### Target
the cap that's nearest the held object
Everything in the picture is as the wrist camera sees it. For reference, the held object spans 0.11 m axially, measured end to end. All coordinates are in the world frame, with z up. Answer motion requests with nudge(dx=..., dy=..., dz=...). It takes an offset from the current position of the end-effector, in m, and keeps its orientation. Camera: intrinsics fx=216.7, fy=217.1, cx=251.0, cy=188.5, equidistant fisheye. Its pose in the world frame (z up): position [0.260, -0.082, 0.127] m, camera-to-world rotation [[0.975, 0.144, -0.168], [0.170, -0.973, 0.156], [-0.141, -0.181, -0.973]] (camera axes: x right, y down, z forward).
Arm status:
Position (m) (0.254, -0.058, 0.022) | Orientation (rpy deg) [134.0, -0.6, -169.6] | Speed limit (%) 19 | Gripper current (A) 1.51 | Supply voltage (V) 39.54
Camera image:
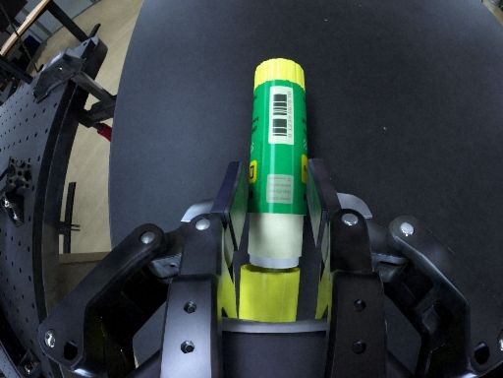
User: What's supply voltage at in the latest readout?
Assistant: 39.54 V
